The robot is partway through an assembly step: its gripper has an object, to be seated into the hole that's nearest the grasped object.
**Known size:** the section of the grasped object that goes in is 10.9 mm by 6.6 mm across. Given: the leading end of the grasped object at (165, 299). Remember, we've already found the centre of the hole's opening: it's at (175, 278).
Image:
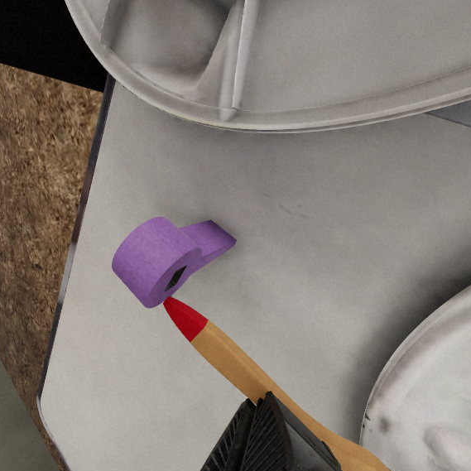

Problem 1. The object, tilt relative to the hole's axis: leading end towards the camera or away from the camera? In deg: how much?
towards, 12.4 deg

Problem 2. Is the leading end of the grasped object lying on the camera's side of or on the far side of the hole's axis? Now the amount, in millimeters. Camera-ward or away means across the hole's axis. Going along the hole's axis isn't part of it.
0 mm

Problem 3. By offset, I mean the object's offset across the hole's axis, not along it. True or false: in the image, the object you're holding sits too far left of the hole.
True

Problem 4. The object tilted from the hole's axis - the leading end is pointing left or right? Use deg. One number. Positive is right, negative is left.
-2.8
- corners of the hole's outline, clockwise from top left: (175, 272), (186, 266), (175, 284), (165, 290)
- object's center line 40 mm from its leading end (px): (234, 364)
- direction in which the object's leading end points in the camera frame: [-0.75, -0.64, 0.18]
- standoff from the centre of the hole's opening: 3 mm
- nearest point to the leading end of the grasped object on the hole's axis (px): (180, 283)
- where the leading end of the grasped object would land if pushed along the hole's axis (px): (160, 294)
